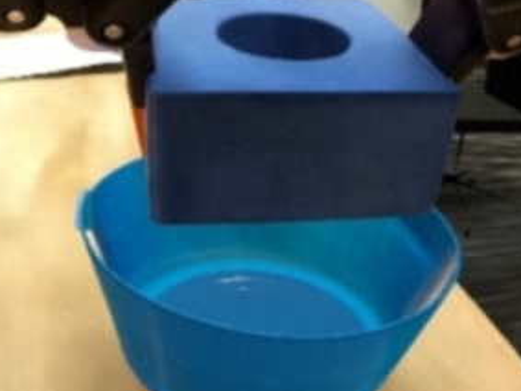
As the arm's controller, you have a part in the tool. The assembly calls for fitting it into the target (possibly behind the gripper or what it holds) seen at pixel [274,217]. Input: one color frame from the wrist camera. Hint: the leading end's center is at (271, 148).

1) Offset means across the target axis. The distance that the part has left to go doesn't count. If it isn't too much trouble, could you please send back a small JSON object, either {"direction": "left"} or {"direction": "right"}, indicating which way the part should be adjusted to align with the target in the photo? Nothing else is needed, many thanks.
{"direction": "right"}

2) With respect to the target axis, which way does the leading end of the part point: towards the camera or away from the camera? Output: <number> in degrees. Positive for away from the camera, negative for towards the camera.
9

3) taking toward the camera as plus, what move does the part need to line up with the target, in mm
+3.9 mm

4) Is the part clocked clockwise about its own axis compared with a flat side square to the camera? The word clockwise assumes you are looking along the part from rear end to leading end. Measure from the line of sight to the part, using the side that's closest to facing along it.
No
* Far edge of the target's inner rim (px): (281, 149)
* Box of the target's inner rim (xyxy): [90, 147, 456, 335]
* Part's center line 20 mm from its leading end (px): (277, 88)
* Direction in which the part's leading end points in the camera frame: [0.02, 0.86, 0.51]
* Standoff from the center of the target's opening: 21.1 mm
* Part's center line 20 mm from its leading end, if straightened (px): (277, 85)
